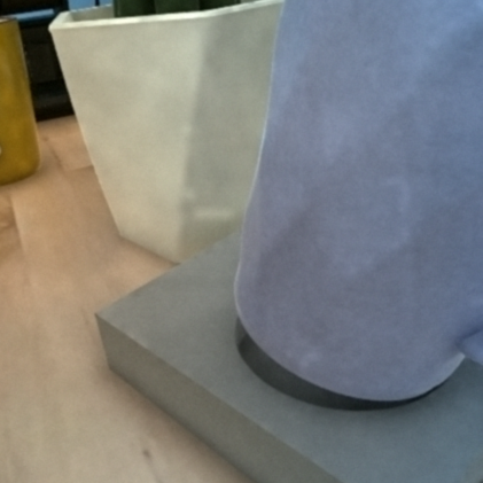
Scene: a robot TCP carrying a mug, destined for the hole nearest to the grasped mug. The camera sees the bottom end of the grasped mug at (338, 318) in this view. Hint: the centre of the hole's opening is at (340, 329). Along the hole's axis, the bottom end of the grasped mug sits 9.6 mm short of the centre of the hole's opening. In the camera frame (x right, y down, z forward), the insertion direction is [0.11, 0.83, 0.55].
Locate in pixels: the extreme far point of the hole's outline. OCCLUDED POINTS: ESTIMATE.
(344, 272)

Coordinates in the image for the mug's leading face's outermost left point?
(237, 286)

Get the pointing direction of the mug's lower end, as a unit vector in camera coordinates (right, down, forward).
[-0.17, 0.80, 0.57]

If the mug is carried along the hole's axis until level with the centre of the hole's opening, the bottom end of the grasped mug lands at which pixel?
(336, 341)

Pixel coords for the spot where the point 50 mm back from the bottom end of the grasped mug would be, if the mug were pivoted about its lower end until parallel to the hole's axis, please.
(349, 170)

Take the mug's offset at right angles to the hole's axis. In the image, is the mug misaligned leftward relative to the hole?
Yes

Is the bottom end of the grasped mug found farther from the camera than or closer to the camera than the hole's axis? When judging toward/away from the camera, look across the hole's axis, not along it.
closer

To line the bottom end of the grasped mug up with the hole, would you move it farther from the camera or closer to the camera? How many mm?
farther, 6 mm

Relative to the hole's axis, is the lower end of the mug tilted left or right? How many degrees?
left, 16°

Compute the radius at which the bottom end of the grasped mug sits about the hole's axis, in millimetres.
6 mm
